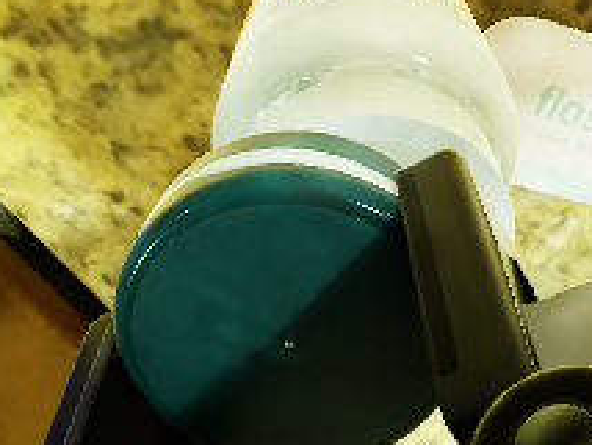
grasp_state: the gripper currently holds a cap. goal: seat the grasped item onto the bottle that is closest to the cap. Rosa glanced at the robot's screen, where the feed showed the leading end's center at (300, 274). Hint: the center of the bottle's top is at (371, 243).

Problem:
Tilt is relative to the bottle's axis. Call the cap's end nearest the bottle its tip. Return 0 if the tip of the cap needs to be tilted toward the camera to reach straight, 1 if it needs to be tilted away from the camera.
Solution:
0

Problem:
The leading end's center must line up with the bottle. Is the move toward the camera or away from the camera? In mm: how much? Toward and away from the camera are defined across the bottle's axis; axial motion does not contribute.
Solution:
toward, 2.1 mm

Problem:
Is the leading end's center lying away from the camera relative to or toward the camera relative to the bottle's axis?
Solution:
away

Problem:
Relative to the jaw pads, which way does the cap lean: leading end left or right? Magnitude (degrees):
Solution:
0°

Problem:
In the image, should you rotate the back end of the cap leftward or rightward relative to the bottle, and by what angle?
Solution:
Rightward, 2°

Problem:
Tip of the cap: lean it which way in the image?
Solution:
Left

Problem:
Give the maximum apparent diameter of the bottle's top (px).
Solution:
287 px

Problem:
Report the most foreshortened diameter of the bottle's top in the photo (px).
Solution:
227 px

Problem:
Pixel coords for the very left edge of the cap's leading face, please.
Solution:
(146, 269)

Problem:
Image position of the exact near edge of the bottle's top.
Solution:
(377, 114)

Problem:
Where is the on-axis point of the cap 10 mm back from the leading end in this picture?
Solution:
(292, 320)

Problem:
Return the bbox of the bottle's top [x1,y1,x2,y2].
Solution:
[230, 116, 516, 345]

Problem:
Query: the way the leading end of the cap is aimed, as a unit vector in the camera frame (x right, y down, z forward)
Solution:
[0.03, -0.42, 0.91]

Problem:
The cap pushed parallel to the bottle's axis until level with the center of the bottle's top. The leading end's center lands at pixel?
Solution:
(301, 255)
